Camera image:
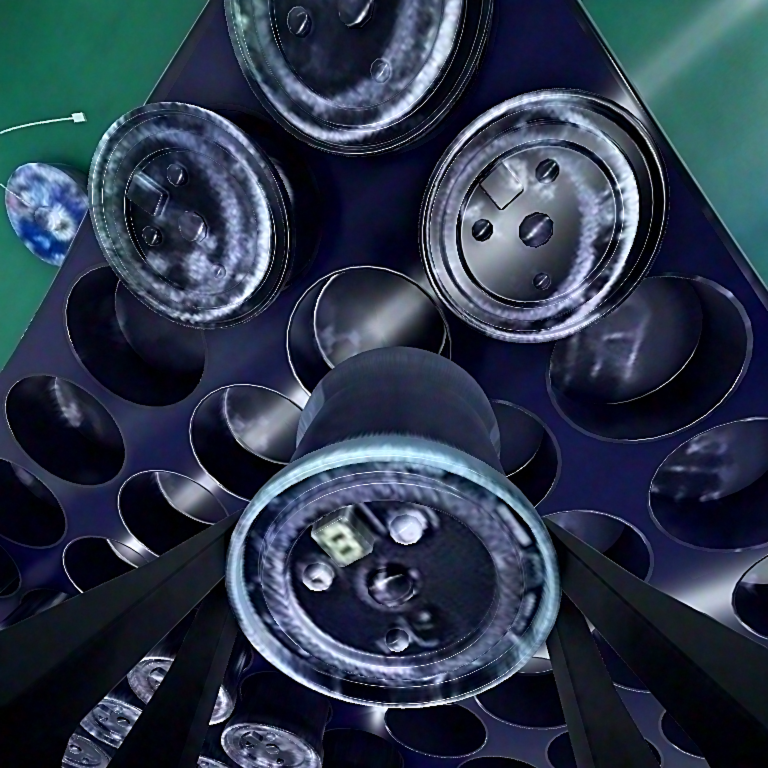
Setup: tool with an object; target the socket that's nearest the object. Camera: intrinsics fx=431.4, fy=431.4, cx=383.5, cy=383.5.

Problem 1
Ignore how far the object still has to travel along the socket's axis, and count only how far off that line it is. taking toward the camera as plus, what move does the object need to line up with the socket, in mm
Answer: +9 mm
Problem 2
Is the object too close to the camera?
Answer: No.
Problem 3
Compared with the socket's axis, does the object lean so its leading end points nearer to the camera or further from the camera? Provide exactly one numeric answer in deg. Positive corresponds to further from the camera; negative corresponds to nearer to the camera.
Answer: 6
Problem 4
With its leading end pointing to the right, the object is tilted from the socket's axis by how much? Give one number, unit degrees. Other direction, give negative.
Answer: -4
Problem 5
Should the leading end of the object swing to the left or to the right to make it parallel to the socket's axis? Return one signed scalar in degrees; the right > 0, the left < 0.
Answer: 4
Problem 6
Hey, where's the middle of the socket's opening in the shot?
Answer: [367, 351]
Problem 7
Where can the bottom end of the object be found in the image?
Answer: [397, 437]
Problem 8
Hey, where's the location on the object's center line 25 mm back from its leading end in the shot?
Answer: [395, 475]
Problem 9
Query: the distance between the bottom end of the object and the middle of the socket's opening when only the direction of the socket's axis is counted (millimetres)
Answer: 43 mm
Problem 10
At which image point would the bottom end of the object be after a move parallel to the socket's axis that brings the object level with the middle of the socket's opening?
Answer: [409, 385]
